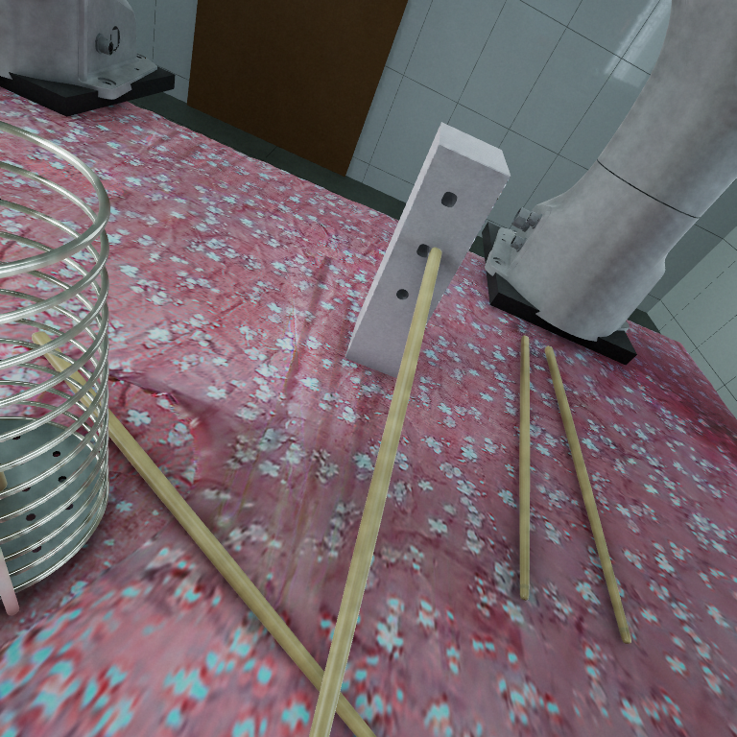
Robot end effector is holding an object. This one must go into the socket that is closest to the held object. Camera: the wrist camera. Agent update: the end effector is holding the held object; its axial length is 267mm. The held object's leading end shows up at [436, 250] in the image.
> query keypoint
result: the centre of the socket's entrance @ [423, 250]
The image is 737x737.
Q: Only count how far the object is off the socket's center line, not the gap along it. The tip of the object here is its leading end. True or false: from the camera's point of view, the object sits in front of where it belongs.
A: True
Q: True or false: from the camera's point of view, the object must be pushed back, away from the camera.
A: True
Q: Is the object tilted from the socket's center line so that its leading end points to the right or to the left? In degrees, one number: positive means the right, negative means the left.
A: 5.5
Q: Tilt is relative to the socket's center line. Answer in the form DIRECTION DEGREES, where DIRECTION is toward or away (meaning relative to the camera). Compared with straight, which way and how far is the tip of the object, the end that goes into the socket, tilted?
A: toward 14.6
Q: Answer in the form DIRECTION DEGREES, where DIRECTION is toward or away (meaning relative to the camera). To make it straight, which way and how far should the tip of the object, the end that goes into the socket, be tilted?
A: away 14.6
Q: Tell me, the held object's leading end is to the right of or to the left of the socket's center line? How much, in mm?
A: 7.1 mm right
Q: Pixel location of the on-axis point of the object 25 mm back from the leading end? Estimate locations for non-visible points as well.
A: [429, 279]
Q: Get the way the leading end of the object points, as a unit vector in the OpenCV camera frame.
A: [0.24, -0.79, 0.57]
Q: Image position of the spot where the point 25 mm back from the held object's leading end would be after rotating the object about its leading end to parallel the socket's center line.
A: [434, 270]
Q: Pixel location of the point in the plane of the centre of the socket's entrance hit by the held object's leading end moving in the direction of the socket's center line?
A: [436, 248]
